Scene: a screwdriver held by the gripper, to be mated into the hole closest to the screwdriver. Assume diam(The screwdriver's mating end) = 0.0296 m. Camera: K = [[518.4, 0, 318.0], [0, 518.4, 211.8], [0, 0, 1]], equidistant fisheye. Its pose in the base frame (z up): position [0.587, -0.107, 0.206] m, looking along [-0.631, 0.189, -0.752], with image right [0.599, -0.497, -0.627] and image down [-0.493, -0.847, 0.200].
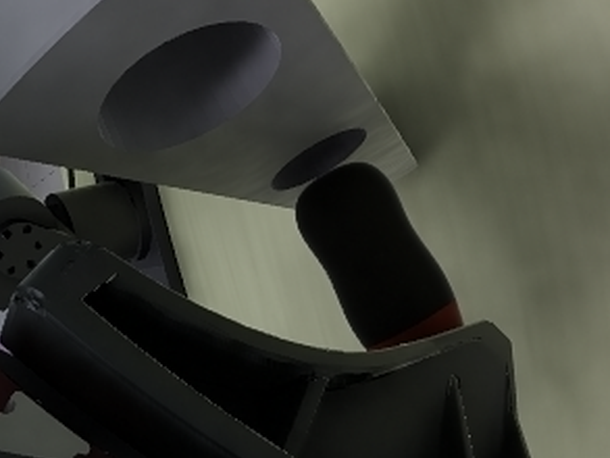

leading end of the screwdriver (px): (327, 176)
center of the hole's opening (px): (319, 160)
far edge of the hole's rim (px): (326, 172)
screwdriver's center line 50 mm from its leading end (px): (413, 329)
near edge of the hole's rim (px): (311, 146)
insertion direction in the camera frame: [-0.50, -0.85, 0.19]
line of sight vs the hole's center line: 74 degrees
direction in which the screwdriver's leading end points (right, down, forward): [-0.48, -0.86, 0.19]
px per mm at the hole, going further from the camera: 1.0
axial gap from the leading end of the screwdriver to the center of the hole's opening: 3.1 mm
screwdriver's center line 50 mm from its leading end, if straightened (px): (417, 327)
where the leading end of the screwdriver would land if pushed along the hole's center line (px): (322, 167)
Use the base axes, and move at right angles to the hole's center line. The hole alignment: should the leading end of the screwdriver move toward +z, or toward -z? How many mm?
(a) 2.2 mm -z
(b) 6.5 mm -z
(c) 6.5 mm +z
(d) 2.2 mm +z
c
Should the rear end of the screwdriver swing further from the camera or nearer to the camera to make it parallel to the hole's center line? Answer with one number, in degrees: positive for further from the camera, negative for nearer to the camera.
0
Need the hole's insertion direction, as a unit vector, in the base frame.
[0.00, 1.00, 0.00]
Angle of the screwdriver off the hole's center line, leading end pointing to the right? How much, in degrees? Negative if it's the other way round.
1
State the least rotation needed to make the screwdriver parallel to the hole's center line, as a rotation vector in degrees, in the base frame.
[1, 0, 1]
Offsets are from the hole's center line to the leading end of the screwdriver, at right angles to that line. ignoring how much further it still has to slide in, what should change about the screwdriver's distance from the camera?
make it closer
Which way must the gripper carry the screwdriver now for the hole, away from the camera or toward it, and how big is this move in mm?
Toward the camera, 8.4 mm.
